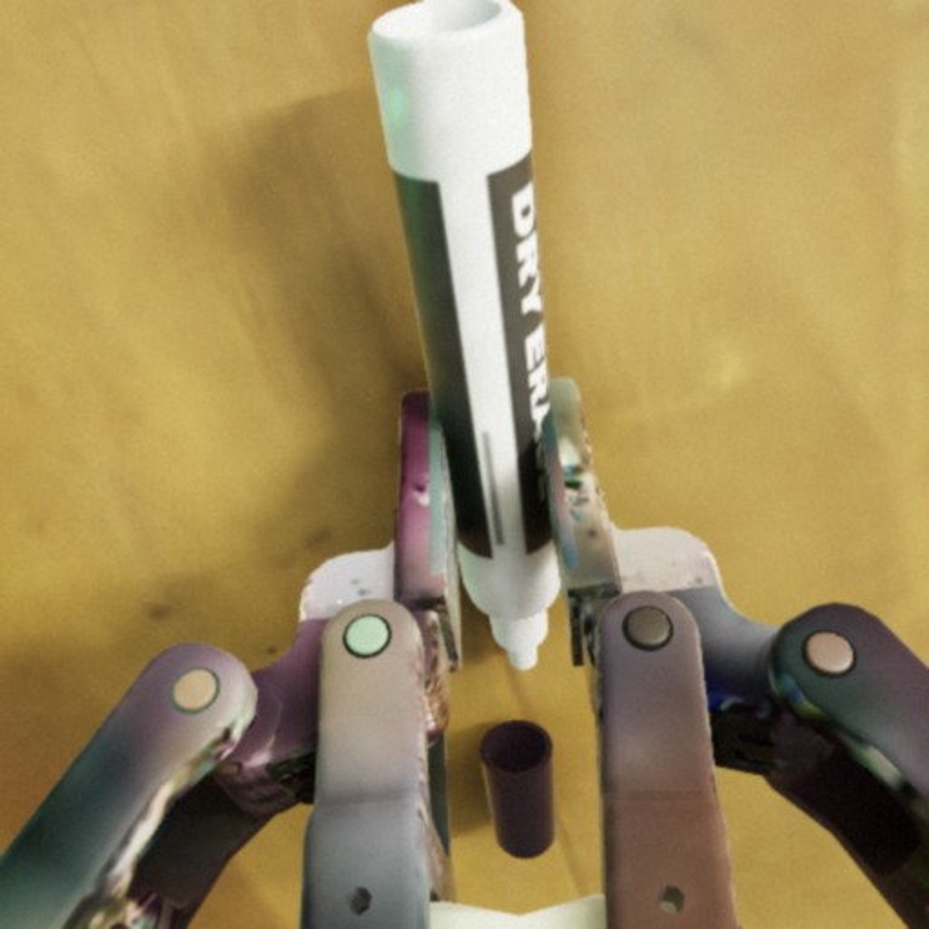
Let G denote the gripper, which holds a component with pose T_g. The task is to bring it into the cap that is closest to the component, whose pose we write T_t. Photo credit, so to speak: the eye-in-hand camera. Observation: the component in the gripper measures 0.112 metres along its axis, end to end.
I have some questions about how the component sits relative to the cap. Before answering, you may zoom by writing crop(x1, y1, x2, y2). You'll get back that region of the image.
crop(380, 510, 700, 830)
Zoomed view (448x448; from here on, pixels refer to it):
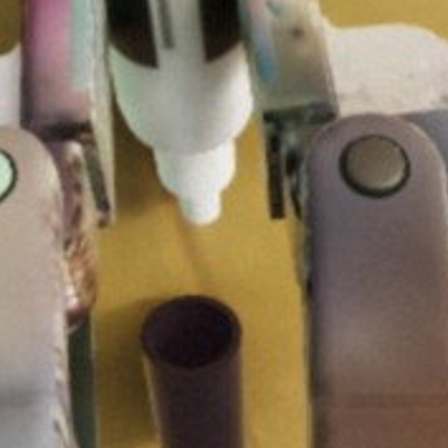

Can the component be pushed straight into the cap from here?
Not yet. Tilt the component's rear end 8 degrees away from the camera, pivoting on its leading end. Shift the component 3.2 mm left and 2.2 mm towards the camera. Then slide it straight in.
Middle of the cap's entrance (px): (190, 334)
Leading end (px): (201, 209)
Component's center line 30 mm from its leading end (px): (181, 49)
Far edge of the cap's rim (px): (187, 301)
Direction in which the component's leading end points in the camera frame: [0.12, 0.76, 0.64]
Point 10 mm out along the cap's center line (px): (185, 283)
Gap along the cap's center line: 21.3 mm
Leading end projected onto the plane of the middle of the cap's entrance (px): (212, 319)
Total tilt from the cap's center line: 8 degrees
